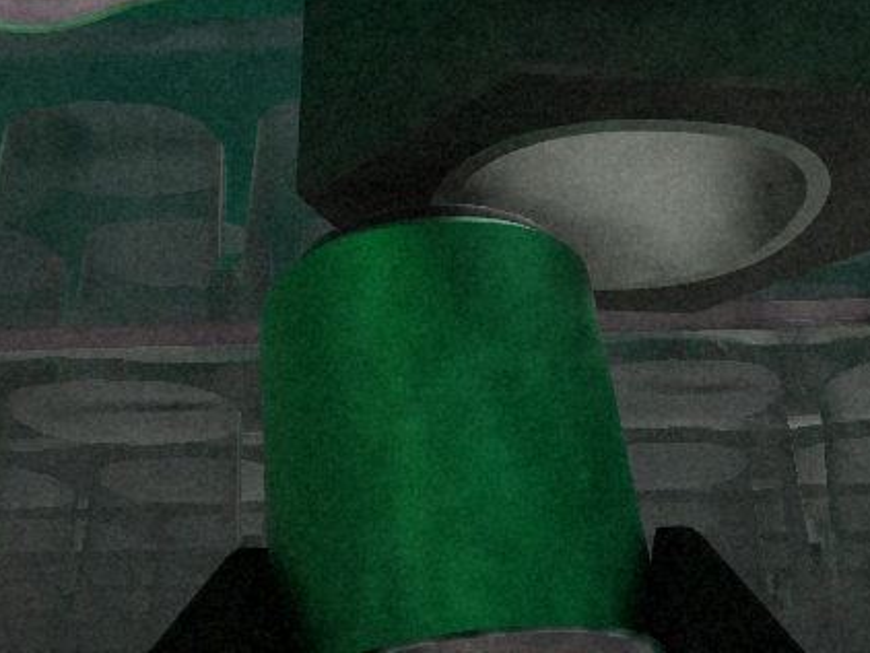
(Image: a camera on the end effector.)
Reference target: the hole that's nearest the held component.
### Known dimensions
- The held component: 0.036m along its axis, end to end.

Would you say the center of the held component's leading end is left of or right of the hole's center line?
Left

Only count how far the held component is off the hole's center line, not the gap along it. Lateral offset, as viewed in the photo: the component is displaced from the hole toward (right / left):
Left
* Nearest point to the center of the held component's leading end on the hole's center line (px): (625, 252)
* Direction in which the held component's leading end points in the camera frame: [-0.12, -0.76, 0.64]

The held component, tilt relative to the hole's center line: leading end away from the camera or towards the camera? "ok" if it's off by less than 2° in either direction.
Away

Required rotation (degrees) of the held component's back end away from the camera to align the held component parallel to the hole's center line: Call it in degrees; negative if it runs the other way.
10.3

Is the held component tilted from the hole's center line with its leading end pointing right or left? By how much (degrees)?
Left, 6.8°

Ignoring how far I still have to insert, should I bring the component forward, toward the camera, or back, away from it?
I should bring it forward.

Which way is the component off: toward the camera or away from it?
Away from the camera, 4.4 mm.
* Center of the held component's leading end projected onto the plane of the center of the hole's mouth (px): (419, 241)
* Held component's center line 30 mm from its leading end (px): (462, 625)
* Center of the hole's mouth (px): (622, 215)
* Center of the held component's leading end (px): (419, 277)
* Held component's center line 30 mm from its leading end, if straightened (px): (420, 646)
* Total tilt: 12.3°
